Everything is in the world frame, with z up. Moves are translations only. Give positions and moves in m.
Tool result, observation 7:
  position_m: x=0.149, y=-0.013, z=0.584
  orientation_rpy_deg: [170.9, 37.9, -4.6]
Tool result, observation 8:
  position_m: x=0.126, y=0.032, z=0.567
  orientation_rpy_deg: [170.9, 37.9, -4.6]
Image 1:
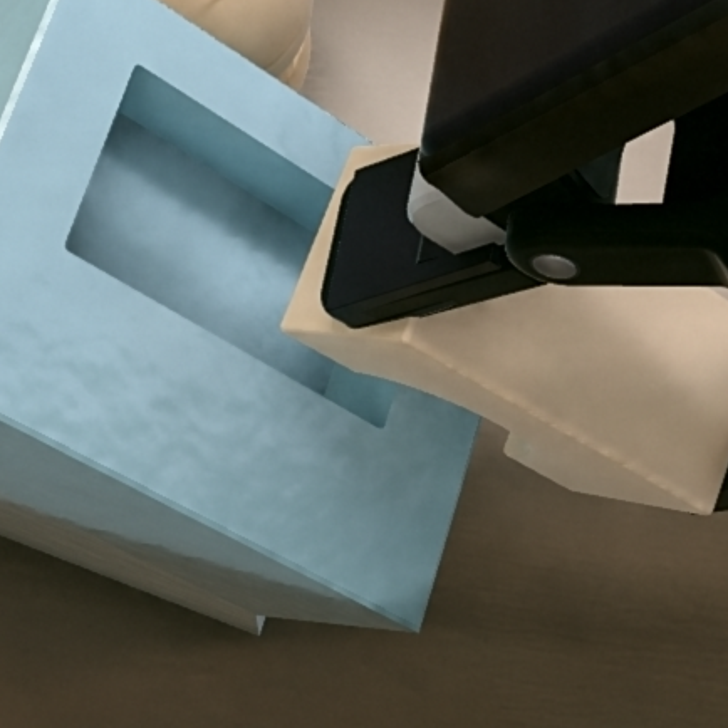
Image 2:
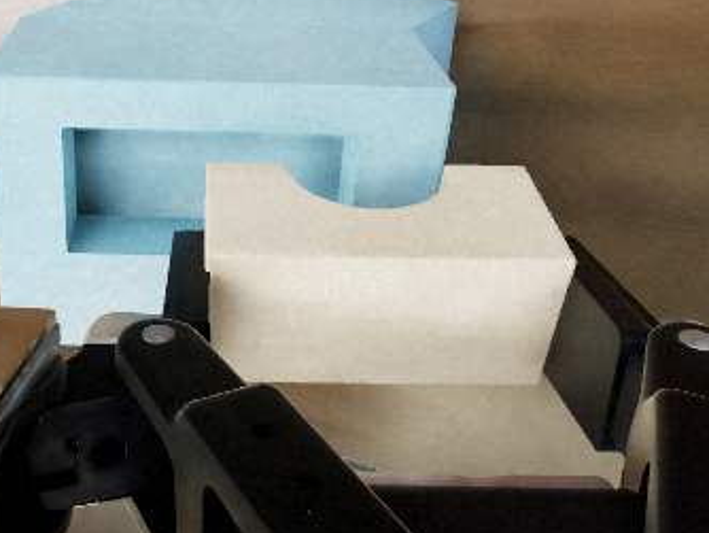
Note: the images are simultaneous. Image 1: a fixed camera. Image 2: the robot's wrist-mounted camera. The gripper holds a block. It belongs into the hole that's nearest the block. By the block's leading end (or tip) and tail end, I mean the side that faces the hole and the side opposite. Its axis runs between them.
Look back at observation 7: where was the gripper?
x=0.149, y=-0.013, z=0.584
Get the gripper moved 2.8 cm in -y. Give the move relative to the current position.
x=0.000, y=-0.028, z=0.000
